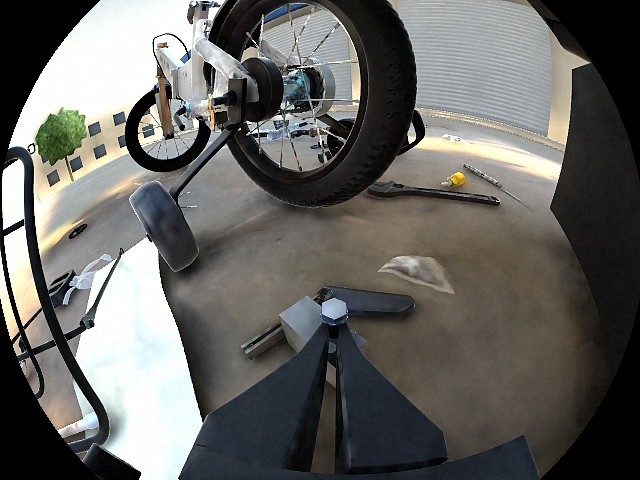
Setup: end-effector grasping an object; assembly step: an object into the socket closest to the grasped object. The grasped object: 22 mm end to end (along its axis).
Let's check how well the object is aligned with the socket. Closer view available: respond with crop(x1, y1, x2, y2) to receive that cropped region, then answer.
crop(260, 270, 360, 370)
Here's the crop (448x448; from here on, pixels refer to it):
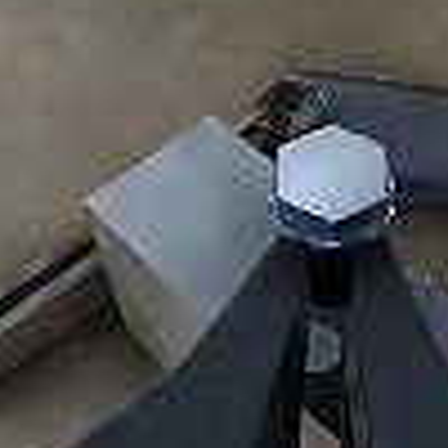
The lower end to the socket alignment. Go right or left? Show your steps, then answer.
Lower end at (329, 286), socket at (313, 347)
Gap along the axis ≈ 11.1 mm
Pushed straight in, it lands at (331, 334)
Its miss has a component of 18.8 px right
Scale that way ≈ 8.58 px/mm
Offset = 18.8 / 8.58 = 2.2 mm
So: Left
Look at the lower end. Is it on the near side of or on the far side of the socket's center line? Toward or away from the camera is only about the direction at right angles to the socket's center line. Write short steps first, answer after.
Lower end at (329, 286), socket at (313, 347)
Gap along the axis ≈ 11.1 mm
Pushed straight in, it lands at (331, 334)
Its miss has a component of 12.2 px to the far side
Scale that way ≈ 7.27 px/mm
Offset = 12.2 / 7.27 = 1.7 mm
So: Far side
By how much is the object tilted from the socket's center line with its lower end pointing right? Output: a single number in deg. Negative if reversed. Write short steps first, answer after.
Lower end at (329, 286)
20 mm back along its center line: (332, 181)
If it were straight, that would be at (323, 177)
The difference has a component of 7.9 px right
At about 10.66 px/mm, that's 7.9 / 10.66 = 0.7 mm
Its back end leans asin(0.7 / 20) = 2° that way, so its lower end points left
So: -2
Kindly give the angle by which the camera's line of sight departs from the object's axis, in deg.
30°
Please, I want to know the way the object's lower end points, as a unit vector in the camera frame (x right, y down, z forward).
[0.03, 0.81, 0.59]
